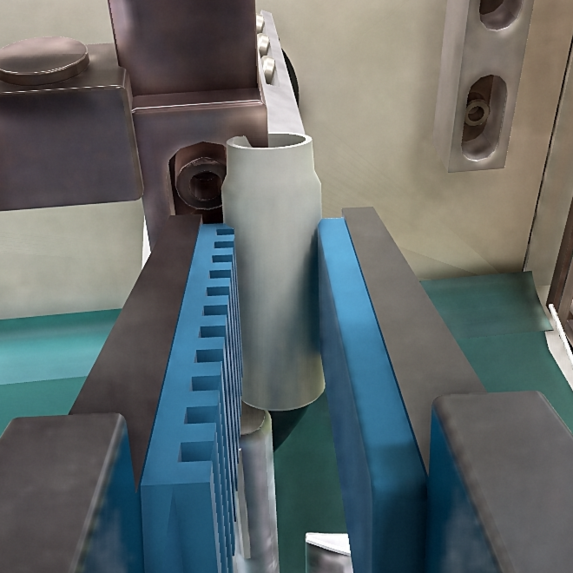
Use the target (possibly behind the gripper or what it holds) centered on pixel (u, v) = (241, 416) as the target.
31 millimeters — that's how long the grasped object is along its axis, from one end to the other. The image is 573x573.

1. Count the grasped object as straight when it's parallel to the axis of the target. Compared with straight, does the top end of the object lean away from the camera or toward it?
away

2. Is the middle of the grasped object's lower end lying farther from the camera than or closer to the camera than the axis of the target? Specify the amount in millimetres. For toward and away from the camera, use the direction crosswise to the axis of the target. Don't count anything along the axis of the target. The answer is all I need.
farther, 0.1 mm

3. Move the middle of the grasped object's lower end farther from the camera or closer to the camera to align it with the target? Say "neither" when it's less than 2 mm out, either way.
neither

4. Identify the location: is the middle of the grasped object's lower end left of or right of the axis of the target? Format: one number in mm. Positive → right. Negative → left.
5.0
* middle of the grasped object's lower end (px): [280, 389]
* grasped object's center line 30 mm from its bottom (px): [269, 144]
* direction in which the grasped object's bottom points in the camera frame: [0.03, 0.93, 0.38]
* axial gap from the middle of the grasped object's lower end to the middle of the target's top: 4.2 mm
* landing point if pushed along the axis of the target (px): [281, 412]
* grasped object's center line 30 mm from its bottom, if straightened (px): [271, 177]
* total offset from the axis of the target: 5.0 mm
